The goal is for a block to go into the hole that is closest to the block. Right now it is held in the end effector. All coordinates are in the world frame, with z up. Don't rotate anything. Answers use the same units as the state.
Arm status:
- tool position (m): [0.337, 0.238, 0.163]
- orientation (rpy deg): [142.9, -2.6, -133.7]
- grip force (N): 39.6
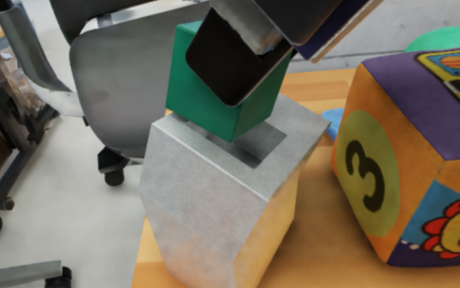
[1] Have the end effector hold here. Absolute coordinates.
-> [0.337, 0.238, 0.163]
